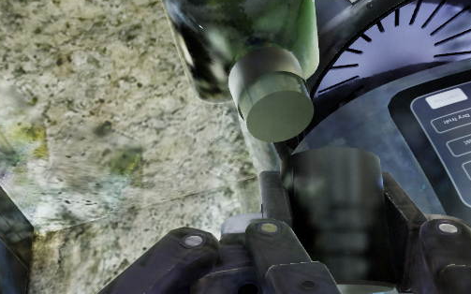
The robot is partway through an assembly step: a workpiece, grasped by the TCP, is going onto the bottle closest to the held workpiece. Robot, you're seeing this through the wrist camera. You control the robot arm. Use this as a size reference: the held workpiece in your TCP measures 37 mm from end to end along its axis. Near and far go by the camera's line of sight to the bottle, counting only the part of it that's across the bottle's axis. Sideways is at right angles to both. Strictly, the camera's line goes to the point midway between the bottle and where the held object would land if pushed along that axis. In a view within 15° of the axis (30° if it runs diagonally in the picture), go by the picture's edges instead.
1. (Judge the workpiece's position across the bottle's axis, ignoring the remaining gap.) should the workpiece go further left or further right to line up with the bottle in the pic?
further left
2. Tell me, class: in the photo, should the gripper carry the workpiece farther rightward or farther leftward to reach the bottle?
It should carry it farther leftward.
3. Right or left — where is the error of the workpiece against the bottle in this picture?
Right
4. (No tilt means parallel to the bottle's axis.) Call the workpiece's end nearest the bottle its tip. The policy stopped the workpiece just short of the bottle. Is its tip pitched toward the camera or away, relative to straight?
Its tip is pitched toward the camera.
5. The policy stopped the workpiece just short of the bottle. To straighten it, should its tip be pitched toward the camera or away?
Its tip should be pitched away from the camera.
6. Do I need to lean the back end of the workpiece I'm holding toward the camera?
Yes.
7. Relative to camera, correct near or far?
Far
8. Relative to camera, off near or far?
Near
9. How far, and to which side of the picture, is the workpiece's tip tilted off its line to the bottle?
18° to the right
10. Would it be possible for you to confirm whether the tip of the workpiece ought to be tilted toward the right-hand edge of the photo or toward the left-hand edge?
It ought to be tilted toward the left-hand edge.
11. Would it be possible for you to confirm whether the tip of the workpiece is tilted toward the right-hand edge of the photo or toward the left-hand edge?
It is tilted toward the right-hand edge.
